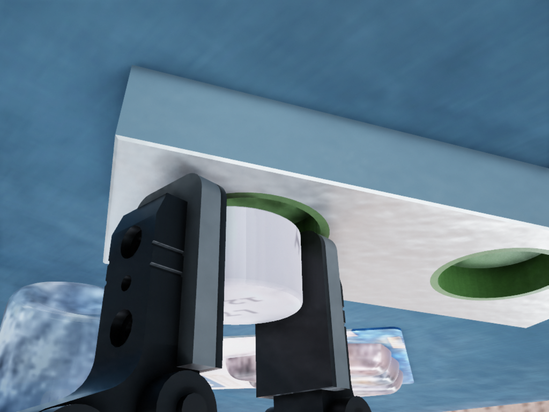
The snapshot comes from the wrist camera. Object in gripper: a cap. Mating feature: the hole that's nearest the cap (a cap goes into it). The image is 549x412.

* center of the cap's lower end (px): (232, 236)
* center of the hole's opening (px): (253, 232)
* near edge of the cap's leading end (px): (233, 205)
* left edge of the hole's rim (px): (185, 227)
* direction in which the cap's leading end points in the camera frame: [0.00, -0.89, 0.46]
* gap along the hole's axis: 6.0 mm
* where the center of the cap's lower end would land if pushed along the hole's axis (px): (234, 214)
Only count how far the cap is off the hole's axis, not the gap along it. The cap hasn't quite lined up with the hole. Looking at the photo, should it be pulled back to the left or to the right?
It should be pulled back to the right.
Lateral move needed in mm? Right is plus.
5.0 mm
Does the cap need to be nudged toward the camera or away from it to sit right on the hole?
Away from it
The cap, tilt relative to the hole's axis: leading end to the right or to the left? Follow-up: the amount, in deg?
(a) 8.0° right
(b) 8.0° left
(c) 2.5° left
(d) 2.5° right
c
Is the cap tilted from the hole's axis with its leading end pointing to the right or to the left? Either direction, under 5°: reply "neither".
neither
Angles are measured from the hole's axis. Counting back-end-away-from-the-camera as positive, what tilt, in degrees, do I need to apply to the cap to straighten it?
-3.1 degrees
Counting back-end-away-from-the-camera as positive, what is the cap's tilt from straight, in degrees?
3.1 degrees
